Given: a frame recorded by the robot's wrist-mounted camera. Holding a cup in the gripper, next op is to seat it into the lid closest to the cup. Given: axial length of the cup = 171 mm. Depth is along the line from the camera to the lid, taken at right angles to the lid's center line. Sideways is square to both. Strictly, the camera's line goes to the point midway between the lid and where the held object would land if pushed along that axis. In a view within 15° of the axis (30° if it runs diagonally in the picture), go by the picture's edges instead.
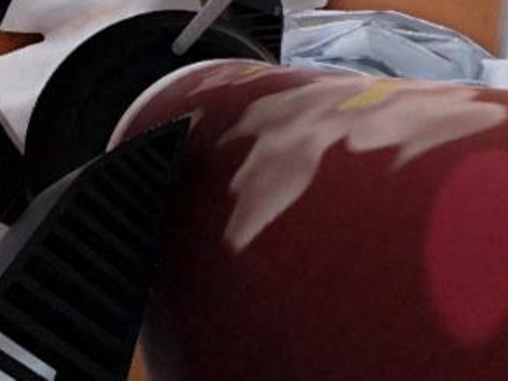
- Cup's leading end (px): (218,174)
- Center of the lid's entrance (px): (183,153)
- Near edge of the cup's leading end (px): (118,121)
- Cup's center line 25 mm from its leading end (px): (253,203)
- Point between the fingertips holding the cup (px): (323,127)
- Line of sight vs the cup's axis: 25.9°
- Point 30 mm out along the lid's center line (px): (212,169)
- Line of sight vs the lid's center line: 16.7°
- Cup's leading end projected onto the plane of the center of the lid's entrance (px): (194,161)
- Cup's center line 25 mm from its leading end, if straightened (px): (250,192)
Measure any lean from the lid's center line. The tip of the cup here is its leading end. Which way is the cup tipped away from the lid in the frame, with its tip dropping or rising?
rising
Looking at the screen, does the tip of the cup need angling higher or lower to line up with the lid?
Lower
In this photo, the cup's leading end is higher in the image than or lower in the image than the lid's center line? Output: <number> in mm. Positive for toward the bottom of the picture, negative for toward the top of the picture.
+0.5
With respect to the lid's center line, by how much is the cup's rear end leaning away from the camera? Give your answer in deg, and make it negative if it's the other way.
+5.0
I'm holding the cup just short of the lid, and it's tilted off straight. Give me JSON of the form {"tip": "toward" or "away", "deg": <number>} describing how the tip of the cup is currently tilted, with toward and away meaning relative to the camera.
{"tip": "toward", "deg": 5.0}
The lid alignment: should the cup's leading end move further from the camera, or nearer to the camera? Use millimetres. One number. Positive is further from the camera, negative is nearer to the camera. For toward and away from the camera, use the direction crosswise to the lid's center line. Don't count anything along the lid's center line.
-4.4
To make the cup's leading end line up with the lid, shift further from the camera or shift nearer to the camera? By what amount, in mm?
4.4 mm nearer
